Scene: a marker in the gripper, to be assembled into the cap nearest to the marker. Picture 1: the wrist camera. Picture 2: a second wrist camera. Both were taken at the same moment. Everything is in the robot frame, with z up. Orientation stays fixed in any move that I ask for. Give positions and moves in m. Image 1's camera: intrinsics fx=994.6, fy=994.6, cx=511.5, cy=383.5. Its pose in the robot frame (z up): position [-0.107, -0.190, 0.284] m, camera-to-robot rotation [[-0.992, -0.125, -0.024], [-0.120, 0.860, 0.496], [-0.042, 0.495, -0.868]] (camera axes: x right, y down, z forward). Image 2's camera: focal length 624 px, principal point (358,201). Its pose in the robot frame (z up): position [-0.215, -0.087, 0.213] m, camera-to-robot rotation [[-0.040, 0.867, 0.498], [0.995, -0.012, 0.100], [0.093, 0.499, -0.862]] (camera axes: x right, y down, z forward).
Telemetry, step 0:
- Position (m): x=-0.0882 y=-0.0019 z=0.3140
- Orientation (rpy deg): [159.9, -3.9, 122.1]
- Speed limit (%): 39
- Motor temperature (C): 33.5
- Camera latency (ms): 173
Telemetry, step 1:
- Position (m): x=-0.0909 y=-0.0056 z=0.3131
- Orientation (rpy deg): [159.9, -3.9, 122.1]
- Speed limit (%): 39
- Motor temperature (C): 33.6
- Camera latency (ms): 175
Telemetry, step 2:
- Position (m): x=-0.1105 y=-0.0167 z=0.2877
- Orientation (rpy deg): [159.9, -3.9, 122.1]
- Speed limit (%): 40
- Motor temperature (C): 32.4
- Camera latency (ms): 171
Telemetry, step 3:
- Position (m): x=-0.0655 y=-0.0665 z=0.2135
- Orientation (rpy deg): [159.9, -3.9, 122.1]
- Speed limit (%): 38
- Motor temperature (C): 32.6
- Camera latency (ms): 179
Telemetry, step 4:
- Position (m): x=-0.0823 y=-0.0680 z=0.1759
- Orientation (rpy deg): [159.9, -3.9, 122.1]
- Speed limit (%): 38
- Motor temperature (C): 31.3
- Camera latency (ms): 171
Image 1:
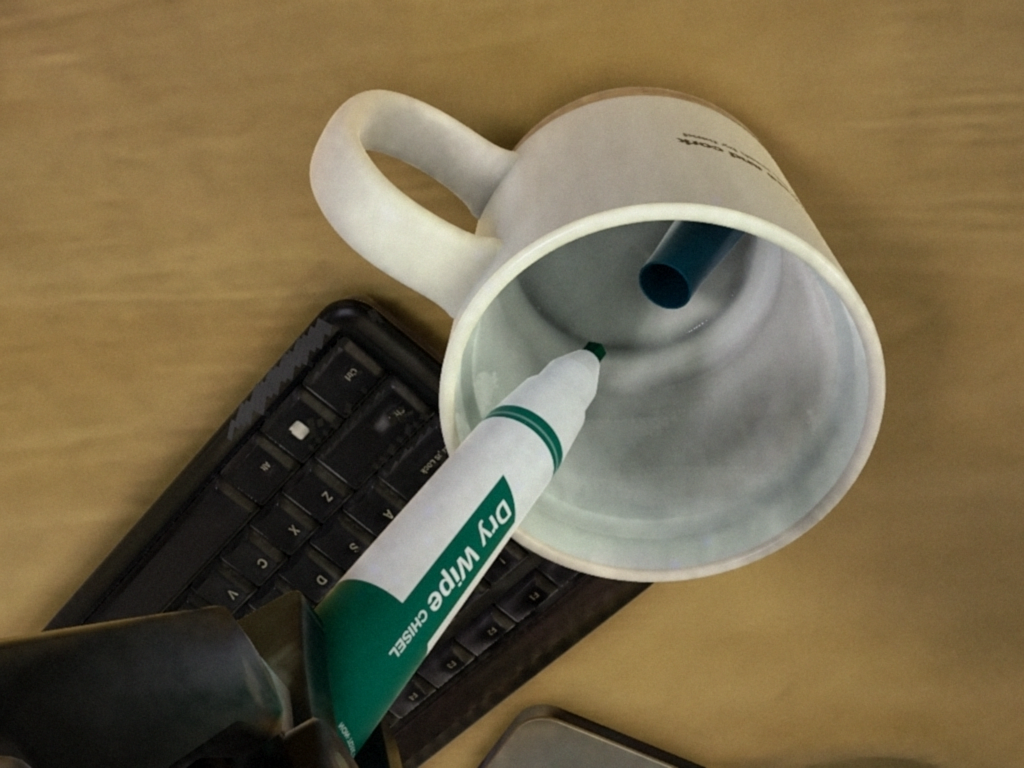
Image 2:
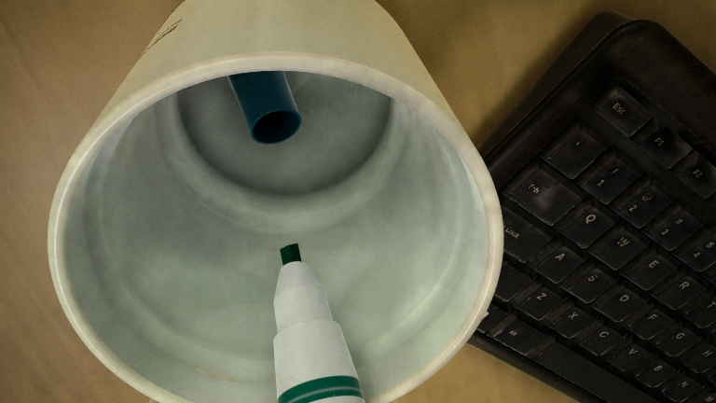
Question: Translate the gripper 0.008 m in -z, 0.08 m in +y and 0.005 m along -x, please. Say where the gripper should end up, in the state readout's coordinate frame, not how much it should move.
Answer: x=-0.0873 y=0.0120 z=0.1679
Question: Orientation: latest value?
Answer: [159.9, -3.9, 122.1]
